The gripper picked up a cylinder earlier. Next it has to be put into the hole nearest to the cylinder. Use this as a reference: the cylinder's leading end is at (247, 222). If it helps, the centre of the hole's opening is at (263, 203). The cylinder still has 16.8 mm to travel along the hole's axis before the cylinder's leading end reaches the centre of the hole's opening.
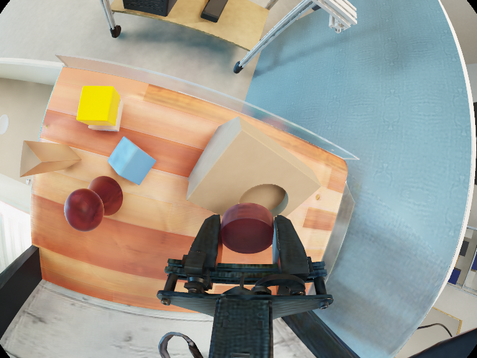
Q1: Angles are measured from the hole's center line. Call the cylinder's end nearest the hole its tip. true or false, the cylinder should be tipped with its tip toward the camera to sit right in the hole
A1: true

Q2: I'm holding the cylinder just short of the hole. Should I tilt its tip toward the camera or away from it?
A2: Toward the camera.
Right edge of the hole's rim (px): (288, 198)
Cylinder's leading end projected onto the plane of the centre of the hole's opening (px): (245, 206)
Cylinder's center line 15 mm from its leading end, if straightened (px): (249, 237)
